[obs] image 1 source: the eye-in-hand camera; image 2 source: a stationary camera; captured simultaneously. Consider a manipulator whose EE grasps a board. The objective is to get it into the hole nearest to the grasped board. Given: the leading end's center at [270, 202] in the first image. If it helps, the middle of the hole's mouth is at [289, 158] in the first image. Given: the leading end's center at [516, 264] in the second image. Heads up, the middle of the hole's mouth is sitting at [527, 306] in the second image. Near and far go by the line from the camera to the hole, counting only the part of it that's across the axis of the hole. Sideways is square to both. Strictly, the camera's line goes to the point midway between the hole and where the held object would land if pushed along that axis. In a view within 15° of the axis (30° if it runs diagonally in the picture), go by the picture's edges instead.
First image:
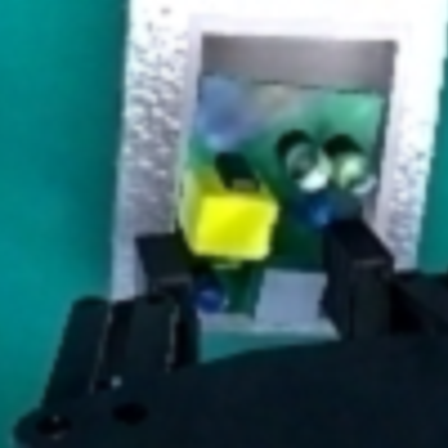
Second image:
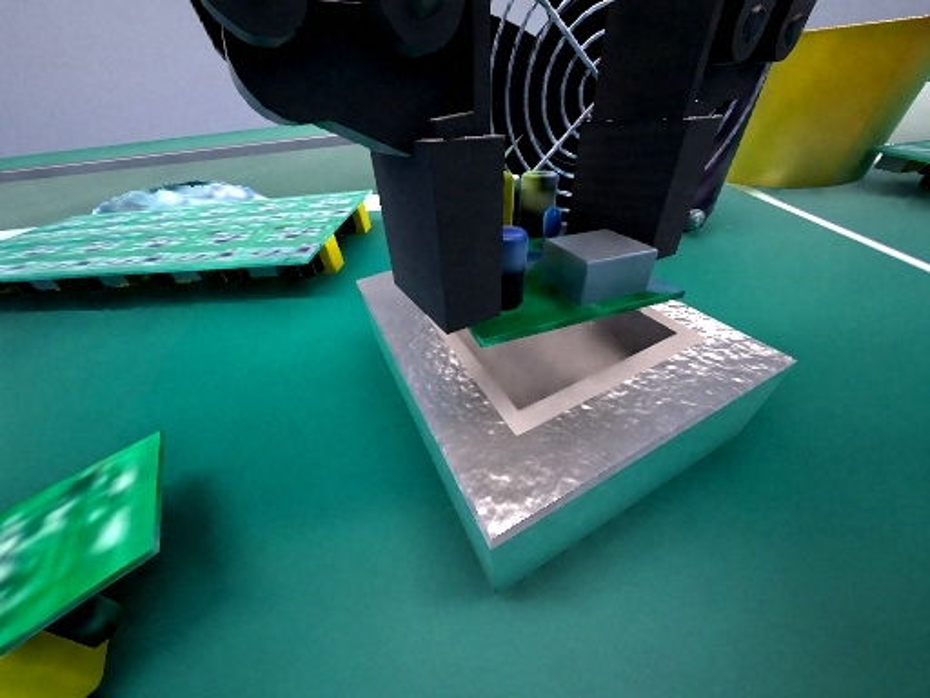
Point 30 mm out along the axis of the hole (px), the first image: [315, 221]
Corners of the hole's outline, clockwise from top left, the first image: [202, 33], [398, 40], [366, 271], [183, 268]
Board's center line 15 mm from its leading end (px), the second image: [522, 184]
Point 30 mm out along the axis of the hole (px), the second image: [532, 171]
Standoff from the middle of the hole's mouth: 14.3 mm
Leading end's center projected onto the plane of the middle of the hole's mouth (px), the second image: [515, 320]
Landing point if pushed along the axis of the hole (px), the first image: [260, 174]

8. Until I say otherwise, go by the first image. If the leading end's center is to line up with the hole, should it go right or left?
Right

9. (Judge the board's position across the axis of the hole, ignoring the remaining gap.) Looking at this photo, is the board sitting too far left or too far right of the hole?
It's sitting too far left.

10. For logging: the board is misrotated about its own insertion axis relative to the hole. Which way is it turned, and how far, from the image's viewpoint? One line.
clockwise 6.0 degrees

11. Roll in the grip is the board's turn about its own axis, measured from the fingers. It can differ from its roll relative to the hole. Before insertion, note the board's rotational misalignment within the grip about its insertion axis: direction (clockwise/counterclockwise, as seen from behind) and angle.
Clockwise, 10.1°

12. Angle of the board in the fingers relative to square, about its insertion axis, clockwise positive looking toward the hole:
+10.1°

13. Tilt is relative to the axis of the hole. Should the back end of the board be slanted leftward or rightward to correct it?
It should be slanted leftward.

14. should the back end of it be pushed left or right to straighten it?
left

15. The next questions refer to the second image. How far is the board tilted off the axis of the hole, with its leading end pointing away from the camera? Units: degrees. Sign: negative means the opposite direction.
-4.8

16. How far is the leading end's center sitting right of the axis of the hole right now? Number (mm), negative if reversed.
-2.6

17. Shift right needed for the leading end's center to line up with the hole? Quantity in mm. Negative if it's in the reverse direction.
2.6
